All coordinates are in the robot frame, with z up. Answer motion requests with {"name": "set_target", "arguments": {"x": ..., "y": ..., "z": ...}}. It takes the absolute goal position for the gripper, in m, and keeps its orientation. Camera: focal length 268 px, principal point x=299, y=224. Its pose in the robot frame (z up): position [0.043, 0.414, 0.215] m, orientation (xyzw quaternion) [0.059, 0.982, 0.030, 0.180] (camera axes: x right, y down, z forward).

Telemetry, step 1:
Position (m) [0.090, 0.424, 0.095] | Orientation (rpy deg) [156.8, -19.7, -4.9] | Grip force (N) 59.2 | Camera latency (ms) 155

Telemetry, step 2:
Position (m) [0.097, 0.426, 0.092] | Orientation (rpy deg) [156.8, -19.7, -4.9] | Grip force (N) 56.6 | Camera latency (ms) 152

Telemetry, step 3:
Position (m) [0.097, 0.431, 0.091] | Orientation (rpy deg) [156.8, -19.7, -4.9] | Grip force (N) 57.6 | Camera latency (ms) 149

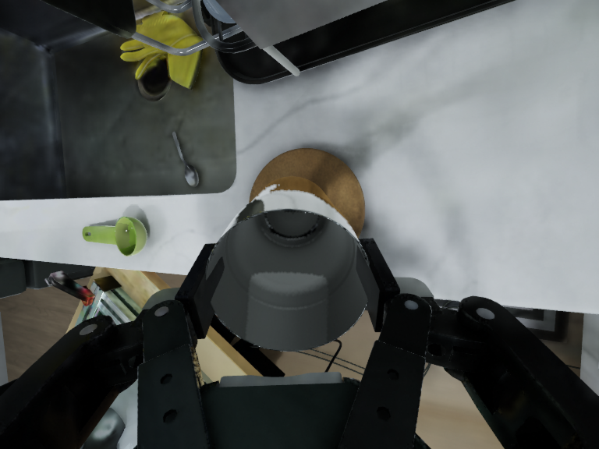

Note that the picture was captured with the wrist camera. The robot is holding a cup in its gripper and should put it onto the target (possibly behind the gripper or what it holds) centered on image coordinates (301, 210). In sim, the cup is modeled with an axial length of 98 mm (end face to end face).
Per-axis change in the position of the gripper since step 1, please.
[0.007, 0.007, -0.004]

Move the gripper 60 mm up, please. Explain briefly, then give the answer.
Now at [0.097, 0.431, 0.091]
Move by [0.000, 0.000, 0.060]
x: 0.097 + 0.000 = 0.097
y: 0.431 + 0.000 = 0.431
z: 0.091 + 0.060 = 0.151
Answer: {"name": "set_target", "arguments": {"x": 0.097, "y": 0.431, "z": 0.151}}
